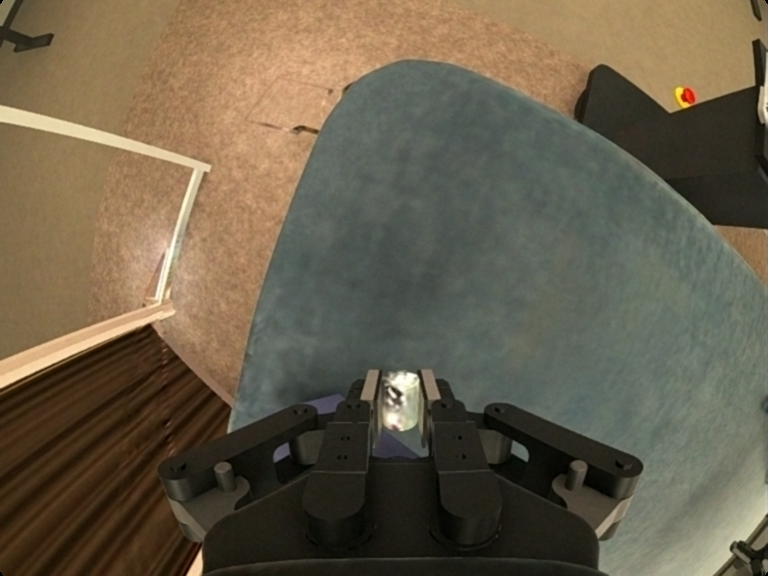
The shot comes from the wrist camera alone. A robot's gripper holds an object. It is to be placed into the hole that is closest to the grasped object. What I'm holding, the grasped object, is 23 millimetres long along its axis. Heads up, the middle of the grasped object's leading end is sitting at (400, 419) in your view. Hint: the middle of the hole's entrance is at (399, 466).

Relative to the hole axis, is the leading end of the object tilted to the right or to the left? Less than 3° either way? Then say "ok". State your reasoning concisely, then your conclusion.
Leading end at (400, 419)
20 mm back along its center line: (400, 384)
If it were straight, that would be at (403, 382)
The difference has a component of 2.9 px to the left
At about 2.27 px/mm, that's 2.9 / 2.27 = 1.3 mm
Its back end leans asin(1.3 / 20) = 4° that way, so its leading end points to the right
So: Right

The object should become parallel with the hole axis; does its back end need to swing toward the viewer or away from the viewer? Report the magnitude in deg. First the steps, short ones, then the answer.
If it were straight, the object would be seen about 57° from end-on
It's seen about 51° from end-on
Its back end leans 57 - 51 = 6° toward the viewer, so its leading end points away from the viewer
So: 6° away

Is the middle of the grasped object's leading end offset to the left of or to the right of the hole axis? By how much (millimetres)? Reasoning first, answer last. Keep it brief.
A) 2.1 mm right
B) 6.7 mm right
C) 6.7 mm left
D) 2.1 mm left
Leading end at (400, 419), hole at (399, 466)
Gap along the axis ≈ 30.6 mm
Pushed straight in, it lands at (395, 467)
Its miss has a component of 4.0 px to the left
Scale that way ≈ 1.95 px/mm
Offset = 4.0 / 1.95 = 2.1 mm
So: D

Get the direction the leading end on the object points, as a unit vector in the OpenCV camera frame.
[0.01, 0.96, 0.27]

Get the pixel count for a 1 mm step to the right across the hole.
1.9

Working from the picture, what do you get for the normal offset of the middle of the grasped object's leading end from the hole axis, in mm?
2.3
